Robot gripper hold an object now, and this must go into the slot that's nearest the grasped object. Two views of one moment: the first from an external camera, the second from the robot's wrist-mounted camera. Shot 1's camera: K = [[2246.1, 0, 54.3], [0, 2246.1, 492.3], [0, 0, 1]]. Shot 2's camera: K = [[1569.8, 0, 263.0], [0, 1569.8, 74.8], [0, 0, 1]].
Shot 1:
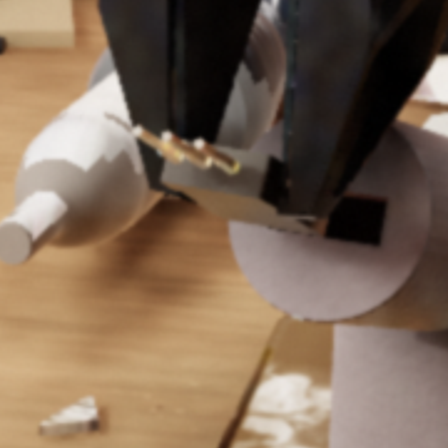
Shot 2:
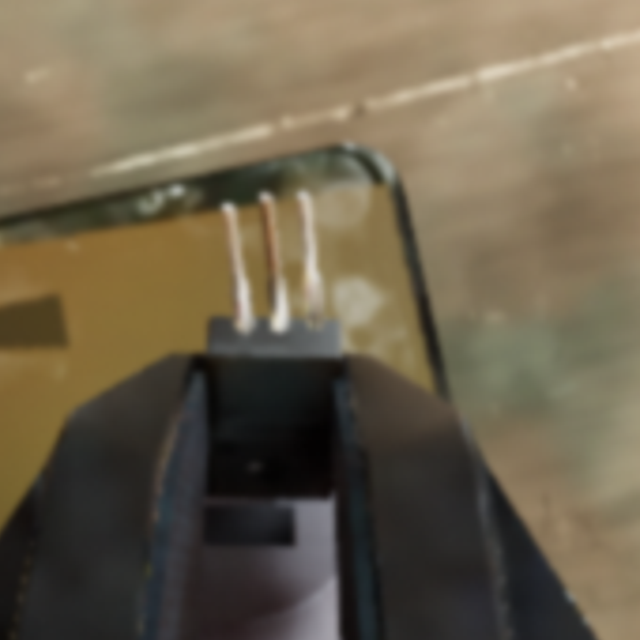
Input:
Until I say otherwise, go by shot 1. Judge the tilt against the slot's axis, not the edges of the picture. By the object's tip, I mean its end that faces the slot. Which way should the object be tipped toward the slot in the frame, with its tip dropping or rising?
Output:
rising
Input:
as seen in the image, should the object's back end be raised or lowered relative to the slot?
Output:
it should be lowered.
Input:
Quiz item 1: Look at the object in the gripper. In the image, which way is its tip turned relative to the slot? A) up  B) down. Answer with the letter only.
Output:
B
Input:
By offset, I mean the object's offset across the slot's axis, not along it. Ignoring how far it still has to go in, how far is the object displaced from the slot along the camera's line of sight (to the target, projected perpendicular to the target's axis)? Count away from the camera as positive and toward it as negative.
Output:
+3.5 mm
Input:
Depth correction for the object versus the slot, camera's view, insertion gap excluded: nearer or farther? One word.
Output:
nearer
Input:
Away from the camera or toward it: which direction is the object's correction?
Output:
Toward the camera.
